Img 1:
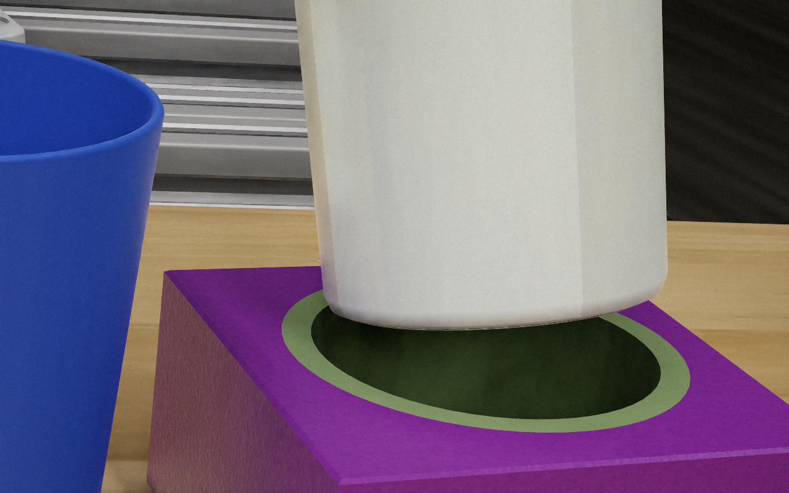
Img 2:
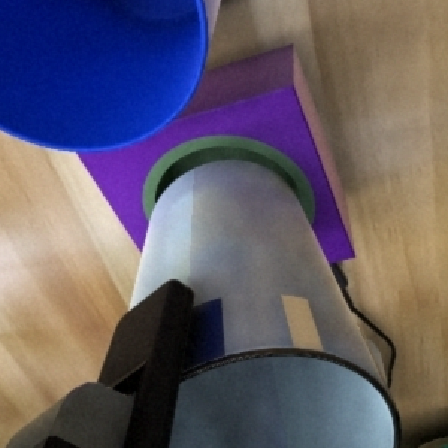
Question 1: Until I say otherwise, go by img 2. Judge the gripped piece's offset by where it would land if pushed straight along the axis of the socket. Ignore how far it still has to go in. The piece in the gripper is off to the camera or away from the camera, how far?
Away from the camera, 0.7 mm.
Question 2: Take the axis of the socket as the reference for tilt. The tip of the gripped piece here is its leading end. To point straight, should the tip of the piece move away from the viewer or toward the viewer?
toward
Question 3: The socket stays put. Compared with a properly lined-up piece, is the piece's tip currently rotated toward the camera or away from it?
The tip is rotated 12° away from the camera.
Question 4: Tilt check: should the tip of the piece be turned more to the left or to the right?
right
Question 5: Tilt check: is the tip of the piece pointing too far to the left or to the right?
left
